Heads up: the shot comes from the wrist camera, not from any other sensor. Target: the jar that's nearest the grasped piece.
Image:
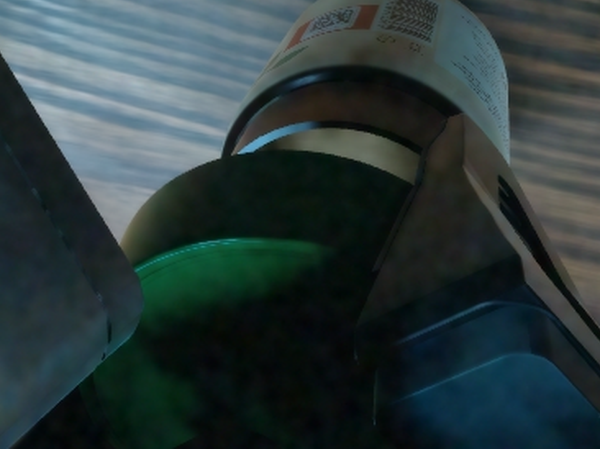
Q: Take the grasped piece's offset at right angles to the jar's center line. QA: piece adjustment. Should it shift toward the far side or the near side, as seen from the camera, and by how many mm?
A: Far side, 6 mm

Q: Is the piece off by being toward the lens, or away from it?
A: Toward the lens, 6 mm.

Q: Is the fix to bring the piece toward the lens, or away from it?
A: Away from the lens, 6 mm.

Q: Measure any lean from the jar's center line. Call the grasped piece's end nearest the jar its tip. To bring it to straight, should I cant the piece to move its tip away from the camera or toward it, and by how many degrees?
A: Tip away from the camera, 4°

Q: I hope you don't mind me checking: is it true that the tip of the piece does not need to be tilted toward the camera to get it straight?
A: Yes

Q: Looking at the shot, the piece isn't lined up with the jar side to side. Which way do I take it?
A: Right

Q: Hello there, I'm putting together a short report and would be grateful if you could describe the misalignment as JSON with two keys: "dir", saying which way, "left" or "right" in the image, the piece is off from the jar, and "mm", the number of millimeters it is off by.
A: {"dir": "left", "mm": 3}

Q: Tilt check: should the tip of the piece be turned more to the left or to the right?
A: right
